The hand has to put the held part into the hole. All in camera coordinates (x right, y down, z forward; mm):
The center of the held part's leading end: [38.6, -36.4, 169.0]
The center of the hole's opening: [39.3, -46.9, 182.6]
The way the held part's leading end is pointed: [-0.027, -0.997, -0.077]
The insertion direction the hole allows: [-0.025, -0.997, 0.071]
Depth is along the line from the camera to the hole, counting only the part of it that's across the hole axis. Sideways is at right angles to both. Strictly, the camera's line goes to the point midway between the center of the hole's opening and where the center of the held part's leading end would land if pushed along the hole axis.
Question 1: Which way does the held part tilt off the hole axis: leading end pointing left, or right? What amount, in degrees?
right, 2°
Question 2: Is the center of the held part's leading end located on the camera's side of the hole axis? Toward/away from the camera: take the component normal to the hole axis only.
yes
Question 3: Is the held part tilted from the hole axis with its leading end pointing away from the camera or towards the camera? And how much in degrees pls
towards, 8°
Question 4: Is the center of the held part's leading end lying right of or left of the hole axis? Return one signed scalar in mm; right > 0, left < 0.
2
